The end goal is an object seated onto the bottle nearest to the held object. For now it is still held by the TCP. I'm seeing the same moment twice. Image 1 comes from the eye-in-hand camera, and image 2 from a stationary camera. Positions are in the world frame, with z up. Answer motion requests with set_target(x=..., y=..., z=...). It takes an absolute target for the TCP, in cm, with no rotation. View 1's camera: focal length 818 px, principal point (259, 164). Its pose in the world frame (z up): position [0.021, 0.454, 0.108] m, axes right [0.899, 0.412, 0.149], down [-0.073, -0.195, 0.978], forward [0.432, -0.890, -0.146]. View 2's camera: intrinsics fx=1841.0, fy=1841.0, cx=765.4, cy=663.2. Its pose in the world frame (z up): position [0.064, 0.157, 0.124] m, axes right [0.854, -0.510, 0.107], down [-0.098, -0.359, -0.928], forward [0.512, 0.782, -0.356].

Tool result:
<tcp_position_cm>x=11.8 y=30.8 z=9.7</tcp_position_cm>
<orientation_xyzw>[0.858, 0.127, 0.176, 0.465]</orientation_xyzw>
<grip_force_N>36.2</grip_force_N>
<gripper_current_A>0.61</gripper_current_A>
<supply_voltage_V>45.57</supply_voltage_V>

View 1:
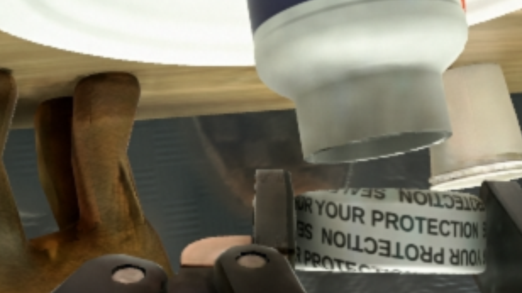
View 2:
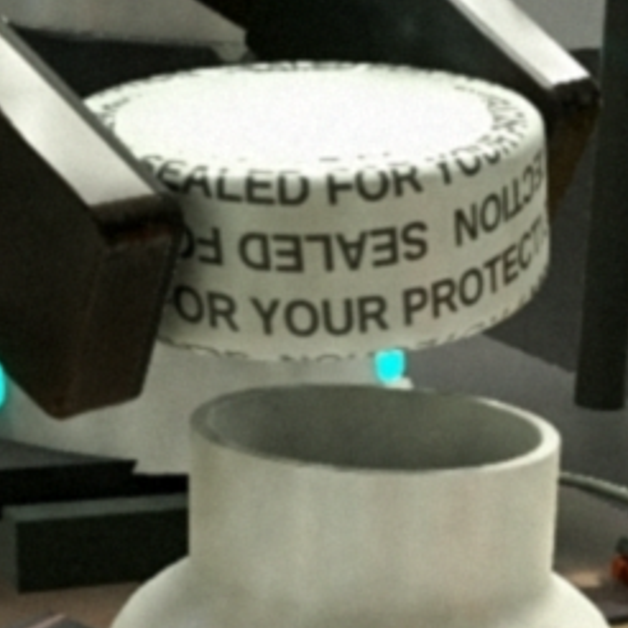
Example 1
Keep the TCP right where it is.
set_target(x=11.8, y=30.8, z=9.7)
